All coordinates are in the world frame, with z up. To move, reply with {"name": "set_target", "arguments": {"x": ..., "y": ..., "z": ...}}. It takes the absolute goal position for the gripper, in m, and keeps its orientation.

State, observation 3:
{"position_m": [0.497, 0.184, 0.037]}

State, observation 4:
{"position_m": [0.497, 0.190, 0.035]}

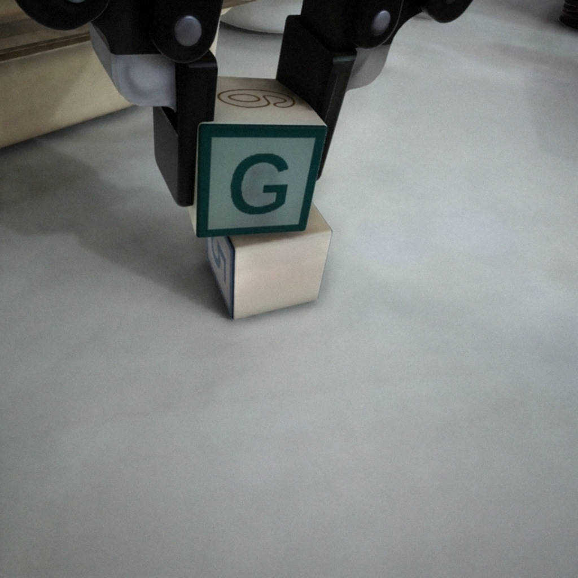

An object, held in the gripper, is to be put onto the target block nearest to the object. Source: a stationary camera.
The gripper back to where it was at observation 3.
{"name": "set_target", "arguments": {"x": 0.497, "y": 0.184, "z": 0.037}}
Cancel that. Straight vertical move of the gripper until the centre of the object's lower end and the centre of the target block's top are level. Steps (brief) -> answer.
Now at [0.497, 0.190, 0.035]
Move by [0.000, 0.000, -0.003]
x: 0.497 + 0.000 = 0.497
y: 0.190 + 0.000 = 0.190
z: 0.035 - 0.003 = 0.032
Final answer: {"name": "set_target", "arguments": {"x": 0.497, "y": 0.190, "z": 0.032}}
